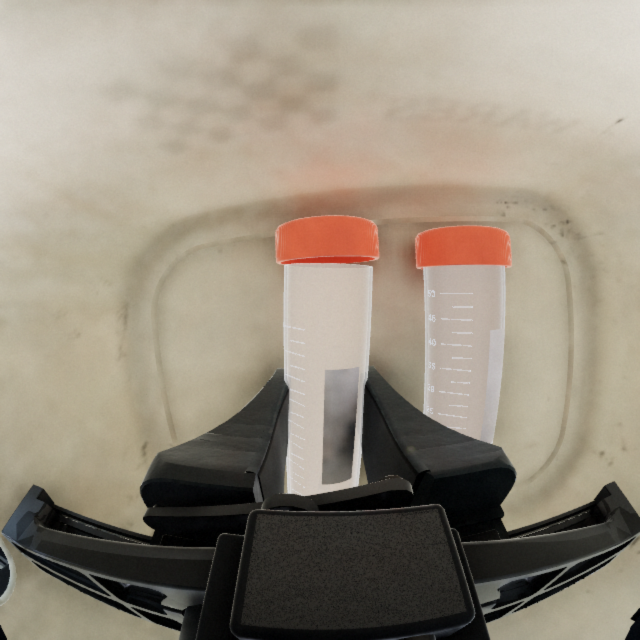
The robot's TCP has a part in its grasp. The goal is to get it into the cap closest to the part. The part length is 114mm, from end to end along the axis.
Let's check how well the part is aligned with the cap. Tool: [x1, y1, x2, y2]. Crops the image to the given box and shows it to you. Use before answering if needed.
[130, 180, 470, 520]
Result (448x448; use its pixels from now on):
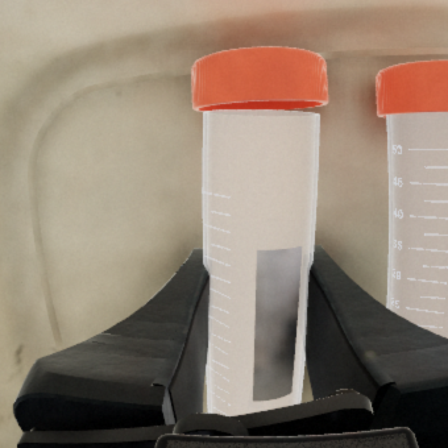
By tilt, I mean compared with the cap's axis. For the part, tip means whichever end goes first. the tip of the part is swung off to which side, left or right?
right
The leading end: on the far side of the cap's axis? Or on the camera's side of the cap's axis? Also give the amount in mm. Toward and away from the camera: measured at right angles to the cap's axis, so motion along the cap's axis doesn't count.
Hard to tell from this view: somewhere between 12 mm to the camera's side and 6 mm to the far side. I'd look again from closer, or from another side.
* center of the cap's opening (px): (260, 106)
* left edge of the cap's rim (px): (198, 110)
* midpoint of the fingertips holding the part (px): (256, 274)
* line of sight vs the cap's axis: 85 degrees
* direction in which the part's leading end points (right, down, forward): [0.02, -0.99, -0.12]
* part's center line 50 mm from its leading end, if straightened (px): (269, 299)
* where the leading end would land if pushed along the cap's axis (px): (261, 106)
